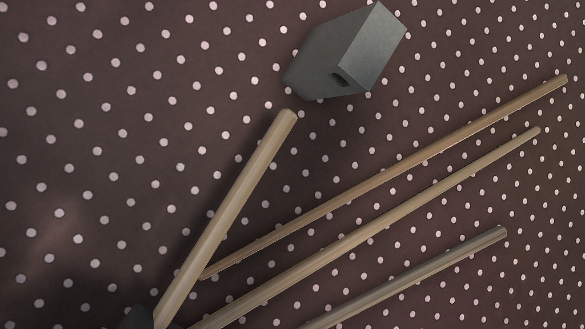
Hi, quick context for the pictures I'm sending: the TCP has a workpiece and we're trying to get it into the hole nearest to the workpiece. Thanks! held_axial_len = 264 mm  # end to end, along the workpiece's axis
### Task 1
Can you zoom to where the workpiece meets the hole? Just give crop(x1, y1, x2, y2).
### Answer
crop(200, 20, 380, 200)
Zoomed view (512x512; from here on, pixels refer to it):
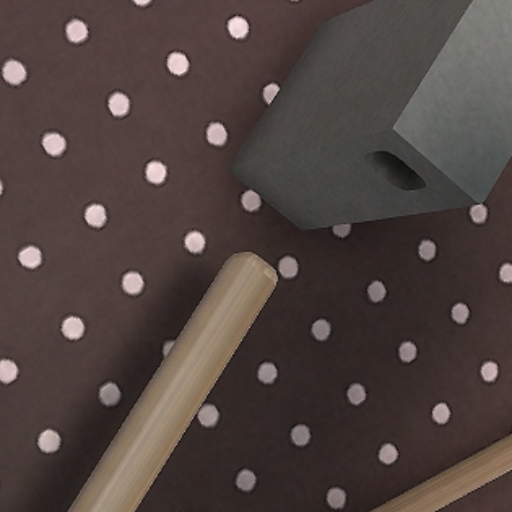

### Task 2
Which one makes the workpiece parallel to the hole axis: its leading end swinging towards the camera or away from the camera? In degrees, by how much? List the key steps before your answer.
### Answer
If it were straight, the workpiece would be seen about 74° from end-on
It's seen about 74° from end-on
Its tail end leans 74 - 74 = 0°
=> 0°

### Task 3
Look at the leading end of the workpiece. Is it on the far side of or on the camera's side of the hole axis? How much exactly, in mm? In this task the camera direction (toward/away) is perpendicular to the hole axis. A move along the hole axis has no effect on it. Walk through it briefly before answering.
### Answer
Leading end at (258, 261), hole at (394, 171)
Gap along the axis ≈ 21.8 mm
Pushed straight in, it lands at (342, 129)
Its miss has a component of 6.9 px towards the camera
Scale that way ≈ 2.81 px/mm
Offset = 6.9 / 2.81 = 2.5 mm
=> 2.5 mm to the camera's side

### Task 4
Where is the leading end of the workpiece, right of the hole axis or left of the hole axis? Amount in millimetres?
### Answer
9.0 mm left
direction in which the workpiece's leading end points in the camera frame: [0.51, -0.84, 0.20]
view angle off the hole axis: 68°
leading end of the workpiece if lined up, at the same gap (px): (313, 301)
